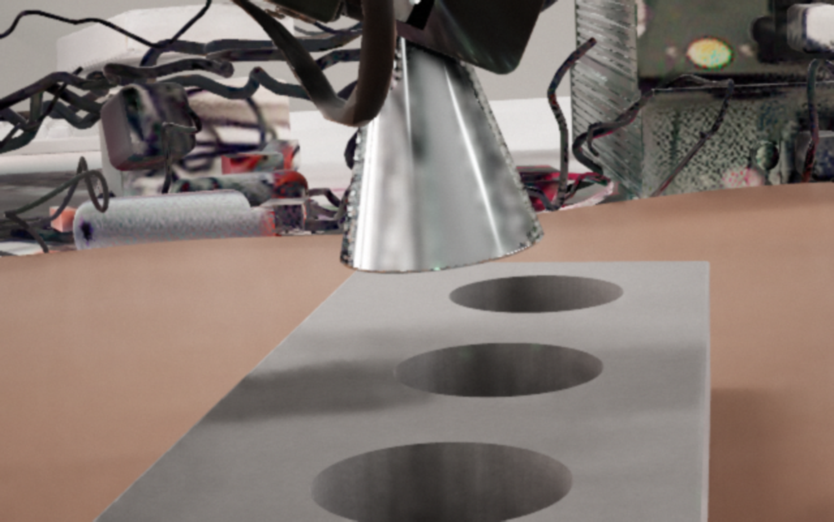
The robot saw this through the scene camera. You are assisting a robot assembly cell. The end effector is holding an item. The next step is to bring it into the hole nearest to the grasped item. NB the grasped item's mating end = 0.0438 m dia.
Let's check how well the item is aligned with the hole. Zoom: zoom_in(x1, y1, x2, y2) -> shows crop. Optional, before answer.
zoom_in(190, 0, 680, 490)
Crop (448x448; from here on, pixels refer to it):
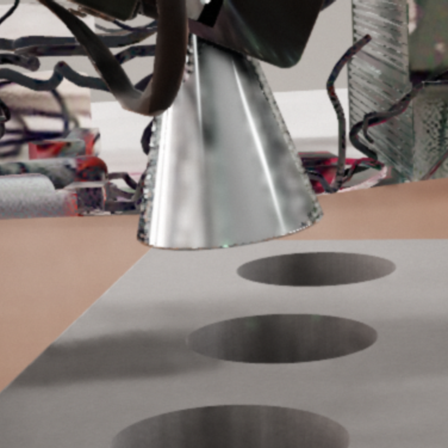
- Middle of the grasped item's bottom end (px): (230, 226)
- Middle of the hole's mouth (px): (281, 337)
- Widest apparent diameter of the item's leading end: 188 px
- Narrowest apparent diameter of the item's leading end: 40 px
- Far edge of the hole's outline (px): (279, 313)
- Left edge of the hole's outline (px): (185, 340)
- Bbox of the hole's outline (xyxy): [186, 313, 378, 363]
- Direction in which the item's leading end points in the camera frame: [0.13, 0.97, 0.22]
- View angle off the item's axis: 78°
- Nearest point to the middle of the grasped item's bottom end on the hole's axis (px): (277, 222)
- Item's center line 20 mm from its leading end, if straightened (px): (226, 140)
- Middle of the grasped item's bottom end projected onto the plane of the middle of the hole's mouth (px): (234, 341)

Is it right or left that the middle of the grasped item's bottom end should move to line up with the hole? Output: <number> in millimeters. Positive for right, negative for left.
11.2

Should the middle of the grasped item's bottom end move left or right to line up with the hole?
Right

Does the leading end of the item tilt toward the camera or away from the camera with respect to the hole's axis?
Away

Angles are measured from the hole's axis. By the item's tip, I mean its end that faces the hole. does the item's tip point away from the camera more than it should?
yes

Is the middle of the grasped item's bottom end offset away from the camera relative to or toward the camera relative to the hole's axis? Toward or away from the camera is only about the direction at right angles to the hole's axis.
Toward

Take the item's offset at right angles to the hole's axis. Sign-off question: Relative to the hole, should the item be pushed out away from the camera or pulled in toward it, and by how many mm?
Out away from the camera, 2.5 mm
